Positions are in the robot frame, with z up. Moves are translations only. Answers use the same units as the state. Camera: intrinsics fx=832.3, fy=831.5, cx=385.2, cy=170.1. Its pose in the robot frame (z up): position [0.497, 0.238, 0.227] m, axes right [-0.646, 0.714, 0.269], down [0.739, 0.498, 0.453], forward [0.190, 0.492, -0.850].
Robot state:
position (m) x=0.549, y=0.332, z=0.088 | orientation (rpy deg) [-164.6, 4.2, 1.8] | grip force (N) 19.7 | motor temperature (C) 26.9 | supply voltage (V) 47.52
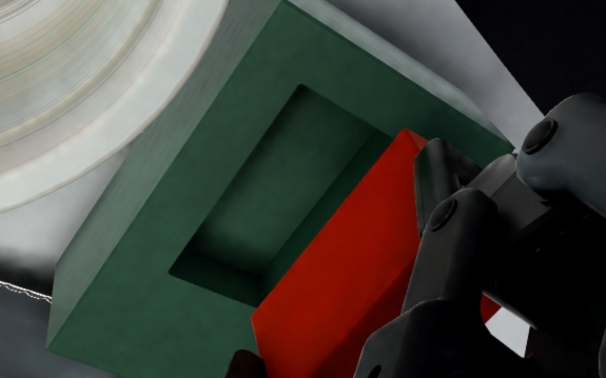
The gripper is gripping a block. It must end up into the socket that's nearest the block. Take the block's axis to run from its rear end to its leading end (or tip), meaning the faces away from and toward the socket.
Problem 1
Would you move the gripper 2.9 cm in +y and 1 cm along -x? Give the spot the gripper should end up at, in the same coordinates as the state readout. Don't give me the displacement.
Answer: x=0.539, y=0.361, z=0.088
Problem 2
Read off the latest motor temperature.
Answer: 26.9 C
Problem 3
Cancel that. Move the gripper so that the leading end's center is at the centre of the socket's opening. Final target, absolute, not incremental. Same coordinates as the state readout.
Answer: x=0.563, y=0.325, z=0.057
